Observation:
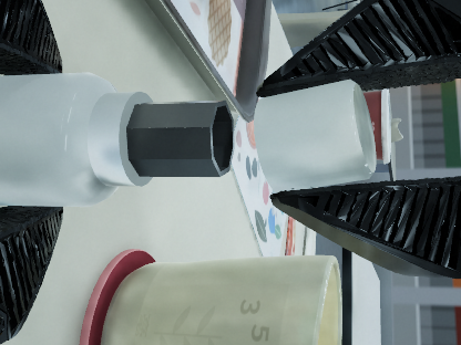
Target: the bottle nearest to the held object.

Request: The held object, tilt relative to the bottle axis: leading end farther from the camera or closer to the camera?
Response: Farther
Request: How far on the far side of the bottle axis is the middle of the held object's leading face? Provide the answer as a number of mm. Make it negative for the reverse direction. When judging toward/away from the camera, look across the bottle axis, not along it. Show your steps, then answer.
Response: Leading end at (272,145), bottle at (223,138)
Gap along the axis ≈ 12.5 mm
Pushed straight on, it lands at (229,145)
Its miss has a component of 6.7 px farther from the camera
Scale that way ≈ 1.12 px/mm
Offset = 6.7 / 1.12 = 6.0 mm
Final answer: 6.0
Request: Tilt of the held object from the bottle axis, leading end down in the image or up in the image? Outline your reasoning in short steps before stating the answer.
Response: Leading end at (272,145)
20 mm back along its center line: (341,132)
If it were straight, that would be at (344,144)
The difference has a component of 12.3 px up in the image
At about 3.7 px/mm, that's 12.3 / 3.7 = 3.3 mm
Its rear end leans asin(3.3 / 20) = 9° that way, so its leading end points down in the image
Final answer: Down
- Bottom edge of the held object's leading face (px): (280,193)
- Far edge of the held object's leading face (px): (286,144)
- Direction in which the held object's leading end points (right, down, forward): [-0.93, 0.19, 0.31]
